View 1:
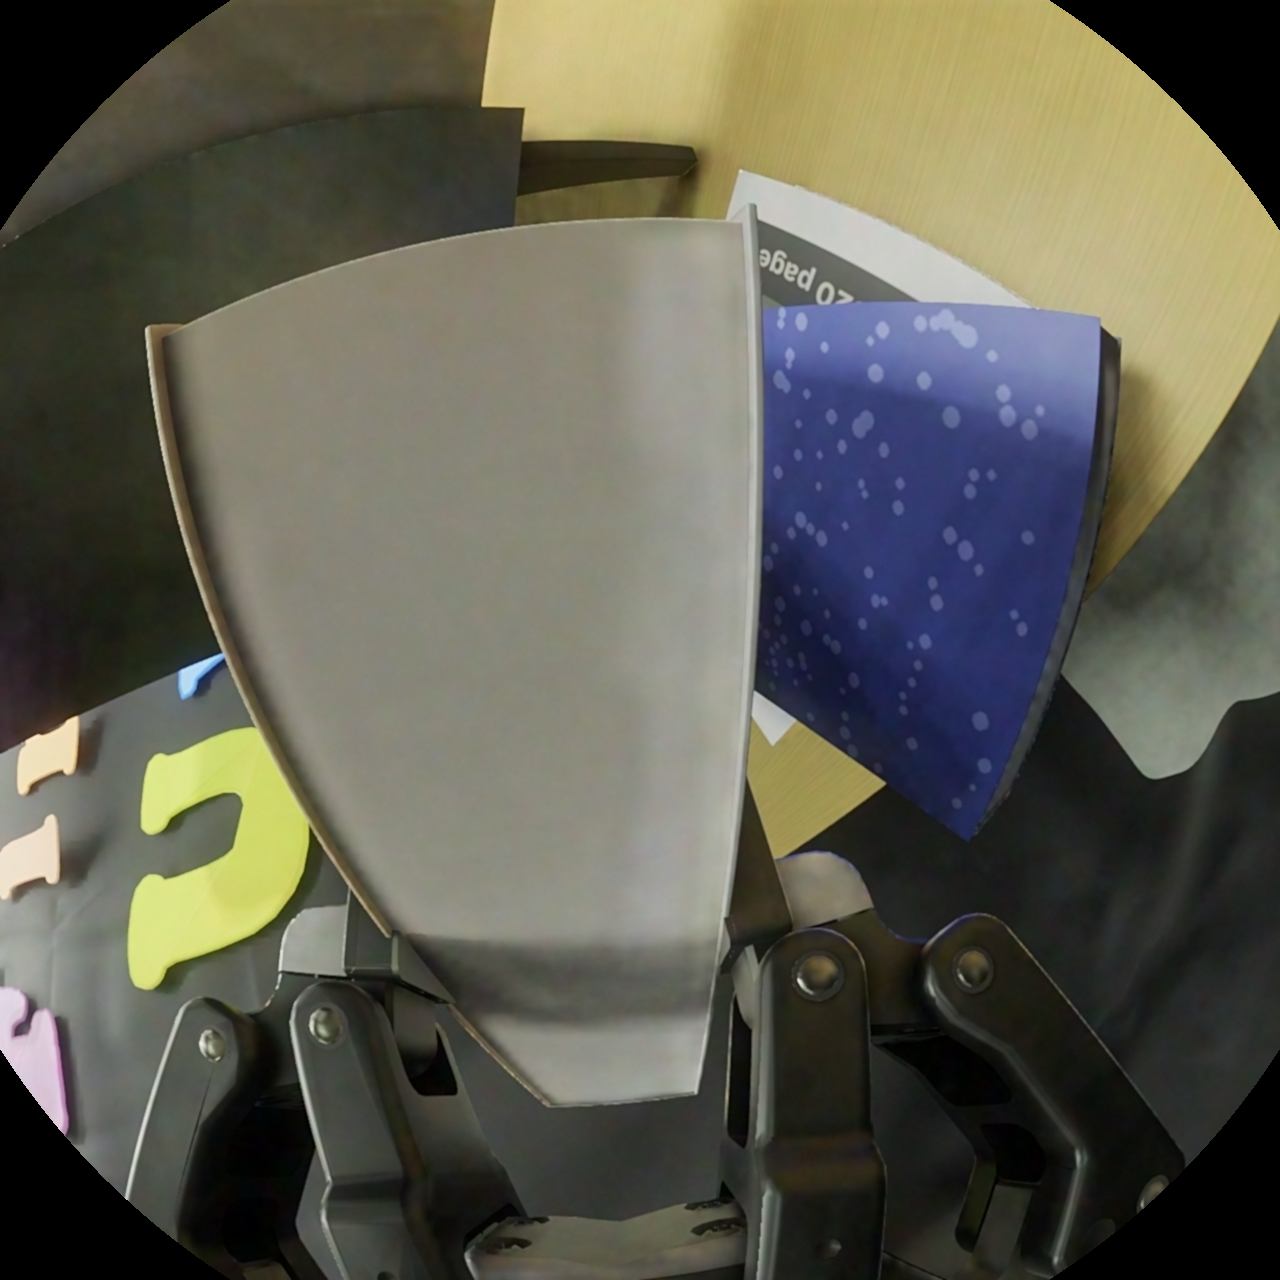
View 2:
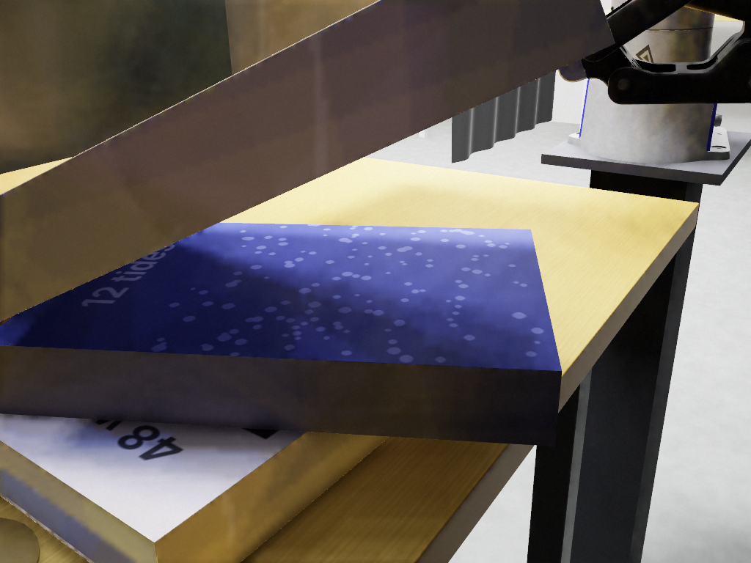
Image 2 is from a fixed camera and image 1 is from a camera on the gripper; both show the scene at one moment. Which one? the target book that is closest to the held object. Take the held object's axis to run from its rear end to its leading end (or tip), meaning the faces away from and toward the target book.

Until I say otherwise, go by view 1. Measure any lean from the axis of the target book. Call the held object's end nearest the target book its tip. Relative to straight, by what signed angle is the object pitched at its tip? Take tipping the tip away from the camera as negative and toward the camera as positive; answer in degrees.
+22°
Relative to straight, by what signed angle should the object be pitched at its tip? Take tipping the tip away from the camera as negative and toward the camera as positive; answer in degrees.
-22°
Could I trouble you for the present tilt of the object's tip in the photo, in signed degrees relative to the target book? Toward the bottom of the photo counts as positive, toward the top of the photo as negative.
+12°
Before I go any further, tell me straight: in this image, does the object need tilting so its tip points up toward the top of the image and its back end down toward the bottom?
Yes
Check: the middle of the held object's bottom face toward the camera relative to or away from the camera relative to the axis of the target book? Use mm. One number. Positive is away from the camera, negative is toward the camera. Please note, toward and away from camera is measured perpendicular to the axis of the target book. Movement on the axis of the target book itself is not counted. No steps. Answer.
0.7
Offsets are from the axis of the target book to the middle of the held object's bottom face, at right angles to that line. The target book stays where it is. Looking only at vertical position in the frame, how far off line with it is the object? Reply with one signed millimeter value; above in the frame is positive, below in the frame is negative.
-15.1 mm
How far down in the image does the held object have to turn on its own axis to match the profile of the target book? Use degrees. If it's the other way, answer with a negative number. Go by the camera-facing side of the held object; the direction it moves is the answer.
1
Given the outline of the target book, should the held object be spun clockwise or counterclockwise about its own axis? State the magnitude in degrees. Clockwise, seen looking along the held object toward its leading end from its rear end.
Clockwise, 1°
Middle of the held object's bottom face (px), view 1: x=630, y=601
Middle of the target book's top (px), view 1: x=756, y=520
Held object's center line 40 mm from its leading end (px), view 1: x=514, y=613
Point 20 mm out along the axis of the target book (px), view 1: x=717, y=531
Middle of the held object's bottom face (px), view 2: x=296, y=162
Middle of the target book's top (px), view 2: x=299, y=277
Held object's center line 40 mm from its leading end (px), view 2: x=254, y=79
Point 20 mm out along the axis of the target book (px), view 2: x=296, y=240
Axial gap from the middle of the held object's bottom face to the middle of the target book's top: 62.7 mm
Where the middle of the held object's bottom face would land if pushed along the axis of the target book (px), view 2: x=304, y=288
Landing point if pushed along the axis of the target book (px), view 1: x=766, y=557
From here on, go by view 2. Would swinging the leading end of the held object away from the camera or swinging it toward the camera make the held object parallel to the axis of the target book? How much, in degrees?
Away, 8°
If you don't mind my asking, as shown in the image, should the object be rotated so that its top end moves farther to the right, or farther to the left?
Its top end should move 23° farther to the right.
